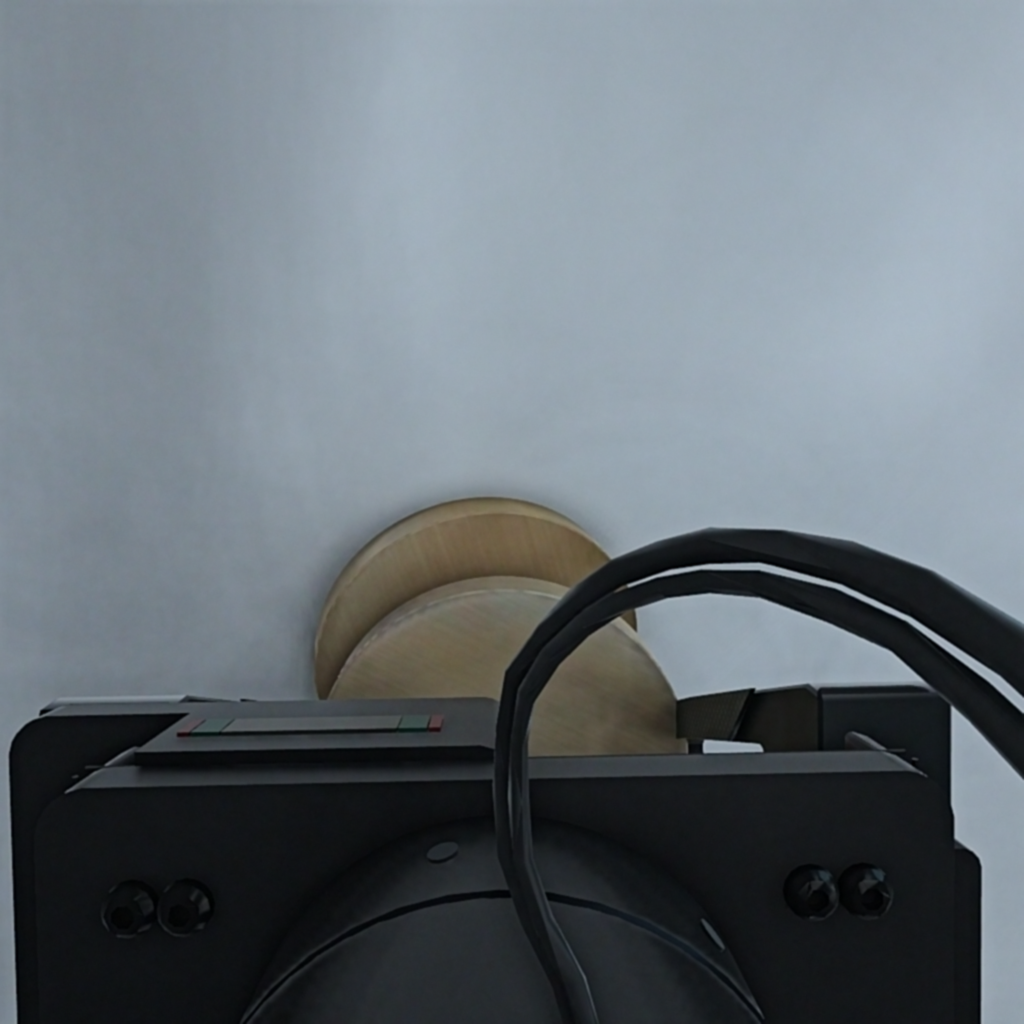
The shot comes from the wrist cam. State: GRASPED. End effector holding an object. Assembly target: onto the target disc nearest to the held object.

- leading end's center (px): (502, 744)
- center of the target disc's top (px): (484, 664)
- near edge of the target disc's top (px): (438, 520)
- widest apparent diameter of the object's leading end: 351 px
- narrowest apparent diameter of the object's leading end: 318 px
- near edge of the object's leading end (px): (456, 581)
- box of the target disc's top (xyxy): [314, 512, 639, 793]
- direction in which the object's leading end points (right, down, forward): [-0.02, -0.20, 0.98]
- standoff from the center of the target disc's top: 18.8 mm
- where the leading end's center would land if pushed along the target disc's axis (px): (487, 698)
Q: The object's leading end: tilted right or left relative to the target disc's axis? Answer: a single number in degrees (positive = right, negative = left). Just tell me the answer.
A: 9
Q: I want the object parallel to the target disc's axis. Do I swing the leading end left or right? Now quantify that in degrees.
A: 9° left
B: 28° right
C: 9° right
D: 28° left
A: A
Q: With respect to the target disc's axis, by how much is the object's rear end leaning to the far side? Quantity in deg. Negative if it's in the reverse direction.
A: -14
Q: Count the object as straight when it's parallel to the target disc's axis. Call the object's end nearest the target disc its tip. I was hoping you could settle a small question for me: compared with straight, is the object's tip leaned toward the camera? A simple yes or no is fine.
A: No
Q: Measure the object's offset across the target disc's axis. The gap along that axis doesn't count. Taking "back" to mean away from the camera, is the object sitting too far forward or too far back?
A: too far back
